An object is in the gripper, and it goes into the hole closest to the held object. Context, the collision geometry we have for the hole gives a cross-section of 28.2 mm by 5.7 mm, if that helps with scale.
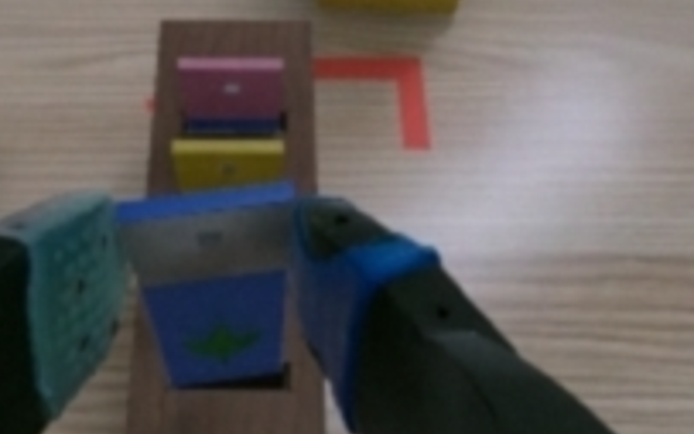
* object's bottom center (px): (226, 373)
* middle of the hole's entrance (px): (227, 377)
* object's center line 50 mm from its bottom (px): (215, 279)
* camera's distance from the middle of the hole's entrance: 17.7 cm
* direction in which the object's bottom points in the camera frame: [-0.01, 0.52, 0.85]

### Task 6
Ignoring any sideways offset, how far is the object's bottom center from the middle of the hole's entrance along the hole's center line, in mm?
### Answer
Hard to tell when looking along the axis: about 0 to 7 mm. A side view would settle it.
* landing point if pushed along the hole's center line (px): (226, 376)
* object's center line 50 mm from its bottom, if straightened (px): (213, 300)
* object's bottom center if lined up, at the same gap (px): (226, 374)

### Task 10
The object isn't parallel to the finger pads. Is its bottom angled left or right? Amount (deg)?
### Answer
left, 1°

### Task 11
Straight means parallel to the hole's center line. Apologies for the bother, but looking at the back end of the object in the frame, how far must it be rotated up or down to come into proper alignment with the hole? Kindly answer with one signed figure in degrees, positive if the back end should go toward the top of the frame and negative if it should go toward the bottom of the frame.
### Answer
-5°

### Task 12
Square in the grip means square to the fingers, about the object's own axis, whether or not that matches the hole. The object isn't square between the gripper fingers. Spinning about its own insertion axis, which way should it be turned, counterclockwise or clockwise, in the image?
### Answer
clockwise

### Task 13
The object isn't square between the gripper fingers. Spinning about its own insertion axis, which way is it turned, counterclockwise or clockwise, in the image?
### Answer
counterclockwise

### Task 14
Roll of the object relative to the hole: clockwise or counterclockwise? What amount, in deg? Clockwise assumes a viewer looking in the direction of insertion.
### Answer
counterclockwise, 8°

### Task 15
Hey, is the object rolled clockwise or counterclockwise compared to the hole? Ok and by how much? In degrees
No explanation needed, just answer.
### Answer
counterclockwise, 8°
